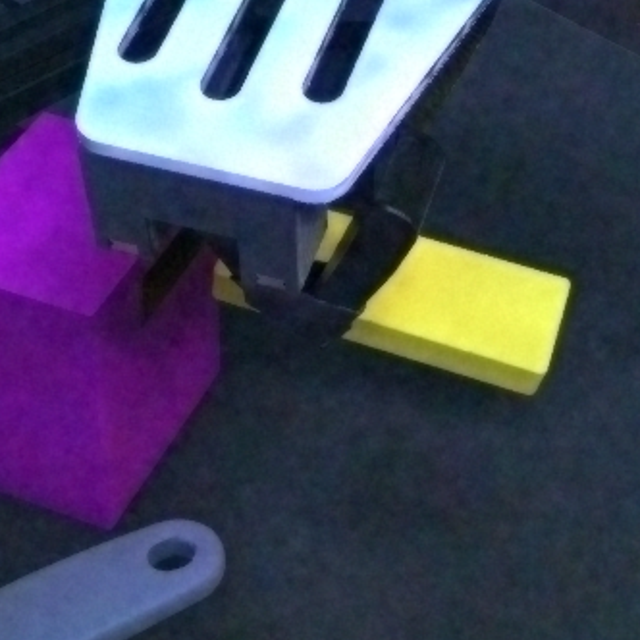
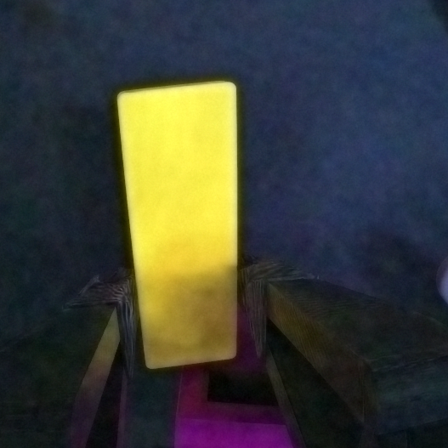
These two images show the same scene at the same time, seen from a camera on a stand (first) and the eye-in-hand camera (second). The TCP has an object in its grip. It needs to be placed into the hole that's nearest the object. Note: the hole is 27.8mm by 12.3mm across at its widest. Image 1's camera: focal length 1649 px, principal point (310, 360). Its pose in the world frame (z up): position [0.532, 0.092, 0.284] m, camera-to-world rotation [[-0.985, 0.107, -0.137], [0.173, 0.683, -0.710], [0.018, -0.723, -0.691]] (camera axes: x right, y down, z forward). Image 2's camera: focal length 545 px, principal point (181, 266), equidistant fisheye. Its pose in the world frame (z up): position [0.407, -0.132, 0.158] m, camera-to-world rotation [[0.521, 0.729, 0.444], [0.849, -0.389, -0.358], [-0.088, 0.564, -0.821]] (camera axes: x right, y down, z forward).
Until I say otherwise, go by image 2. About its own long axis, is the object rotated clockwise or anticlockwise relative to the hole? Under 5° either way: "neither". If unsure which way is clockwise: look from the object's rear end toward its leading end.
anticlockwise
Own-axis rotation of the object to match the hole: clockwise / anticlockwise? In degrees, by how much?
clockwise, 12°
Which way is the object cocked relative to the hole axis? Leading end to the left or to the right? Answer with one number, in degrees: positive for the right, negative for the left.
6
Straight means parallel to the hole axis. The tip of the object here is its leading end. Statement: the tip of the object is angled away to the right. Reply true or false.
true
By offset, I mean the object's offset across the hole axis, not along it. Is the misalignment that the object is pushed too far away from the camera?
Yes
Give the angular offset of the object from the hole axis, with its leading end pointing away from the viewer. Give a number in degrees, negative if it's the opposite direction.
-5
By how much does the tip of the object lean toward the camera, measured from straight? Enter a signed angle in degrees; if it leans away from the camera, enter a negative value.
5°
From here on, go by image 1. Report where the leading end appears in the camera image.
(229, 241)
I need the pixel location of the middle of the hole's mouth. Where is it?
(172, 263)
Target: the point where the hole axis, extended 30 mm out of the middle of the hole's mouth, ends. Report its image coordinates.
(299, 301)
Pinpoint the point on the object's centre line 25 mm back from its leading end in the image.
(334, 272)
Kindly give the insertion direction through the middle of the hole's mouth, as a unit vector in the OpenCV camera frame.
[-0.92, -0.28, 0.27]
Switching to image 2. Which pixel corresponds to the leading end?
(189, 355)
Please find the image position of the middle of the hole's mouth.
(257, 388)
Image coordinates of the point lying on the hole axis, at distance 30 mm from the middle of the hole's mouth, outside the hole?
(271, 306)
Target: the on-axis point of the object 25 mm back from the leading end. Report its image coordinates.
(184, 280)
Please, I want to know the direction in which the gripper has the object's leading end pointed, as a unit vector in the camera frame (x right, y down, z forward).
[0.06, 0.88, 0.48]
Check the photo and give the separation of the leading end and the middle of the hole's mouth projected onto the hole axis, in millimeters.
4 mm
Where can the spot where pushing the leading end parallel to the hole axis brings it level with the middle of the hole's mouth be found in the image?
(188, 365)
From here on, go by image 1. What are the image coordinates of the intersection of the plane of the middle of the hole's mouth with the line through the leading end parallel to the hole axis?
(213, 236)
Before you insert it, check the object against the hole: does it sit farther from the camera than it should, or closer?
Farther
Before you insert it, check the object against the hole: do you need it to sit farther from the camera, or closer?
Closer
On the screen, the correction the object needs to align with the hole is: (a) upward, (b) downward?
(b) downward
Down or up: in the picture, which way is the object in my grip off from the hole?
up
